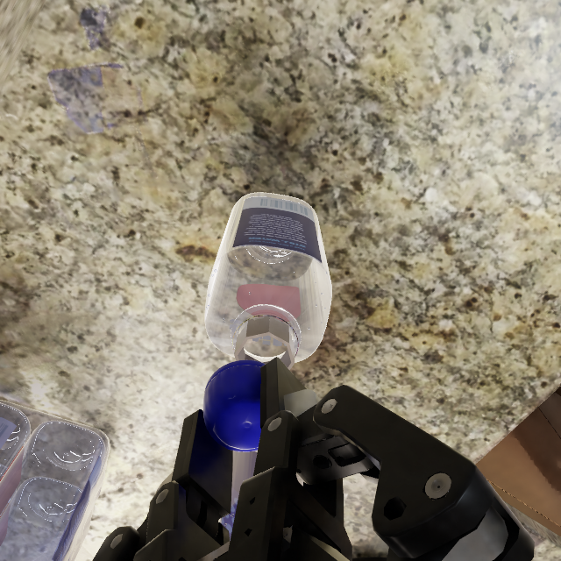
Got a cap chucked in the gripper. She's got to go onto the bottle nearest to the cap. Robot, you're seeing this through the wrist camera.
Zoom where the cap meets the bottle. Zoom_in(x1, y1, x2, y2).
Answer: zoom_in(200, 300, 350, 450)
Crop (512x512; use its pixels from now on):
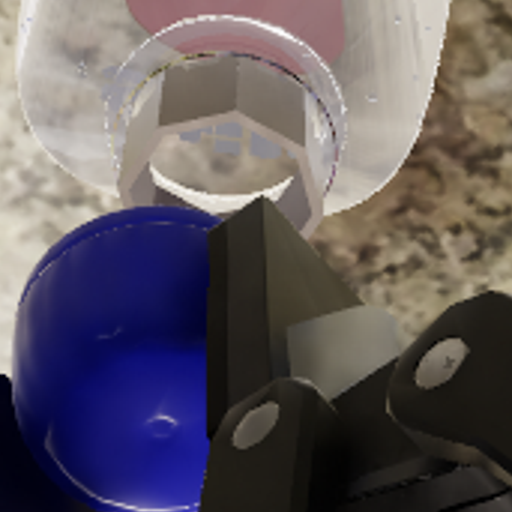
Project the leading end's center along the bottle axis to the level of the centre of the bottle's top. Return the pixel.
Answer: (165, 198)
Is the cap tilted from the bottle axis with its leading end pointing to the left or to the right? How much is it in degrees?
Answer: 6° left
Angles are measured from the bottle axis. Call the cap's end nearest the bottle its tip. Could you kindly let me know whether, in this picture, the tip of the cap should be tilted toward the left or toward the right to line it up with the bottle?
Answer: The tip should be tilted toward the right.
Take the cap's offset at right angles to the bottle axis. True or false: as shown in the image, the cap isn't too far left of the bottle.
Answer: False
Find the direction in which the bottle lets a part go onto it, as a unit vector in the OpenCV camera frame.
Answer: [0.00, -0.38, 0.92]
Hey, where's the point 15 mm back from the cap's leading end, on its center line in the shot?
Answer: (158, 397)
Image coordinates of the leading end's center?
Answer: (153, 310)
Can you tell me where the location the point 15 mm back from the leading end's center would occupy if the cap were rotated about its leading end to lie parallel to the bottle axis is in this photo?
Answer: (144, 389)
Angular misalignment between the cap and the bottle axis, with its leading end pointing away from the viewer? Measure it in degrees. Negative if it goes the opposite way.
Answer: -4
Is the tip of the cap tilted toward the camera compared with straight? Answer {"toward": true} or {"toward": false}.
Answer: {"toward": true}
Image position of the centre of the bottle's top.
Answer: (220, 202)
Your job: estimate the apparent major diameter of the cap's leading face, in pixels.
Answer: 270
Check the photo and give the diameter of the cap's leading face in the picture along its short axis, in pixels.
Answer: 215
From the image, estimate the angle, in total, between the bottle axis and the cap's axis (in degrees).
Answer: 7
